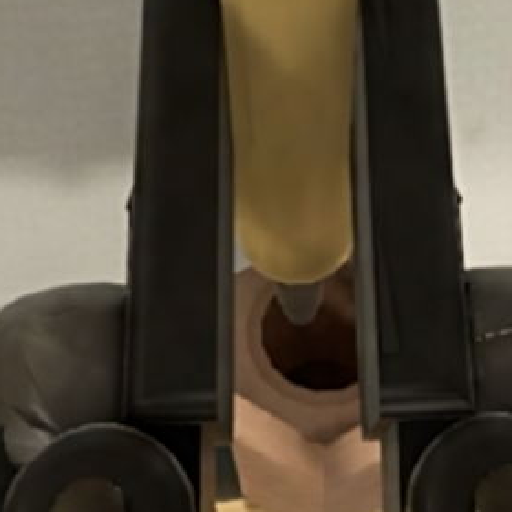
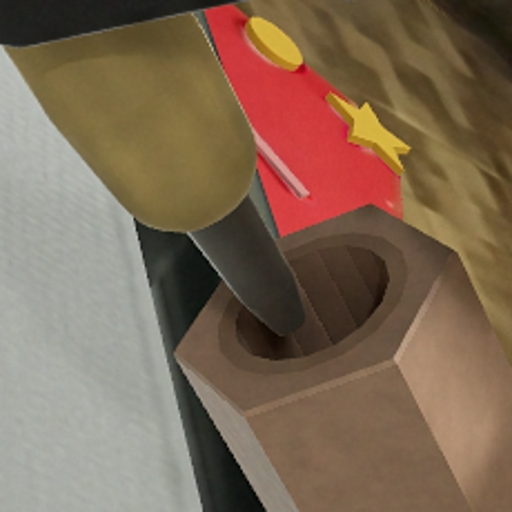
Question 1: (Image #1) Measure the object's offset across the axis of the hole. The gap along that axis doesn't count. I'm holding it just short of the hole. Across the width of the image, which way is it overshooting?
To the left.
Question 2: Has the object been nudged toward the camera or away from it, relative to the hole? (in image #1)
Away from it
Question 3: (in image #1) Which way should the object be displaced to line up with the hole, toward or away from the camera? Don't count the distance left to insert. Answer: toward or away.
toward
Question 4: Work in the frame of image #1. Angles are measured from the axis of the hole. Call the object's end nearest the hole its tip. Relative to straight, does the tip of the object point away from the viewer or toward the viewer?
toward
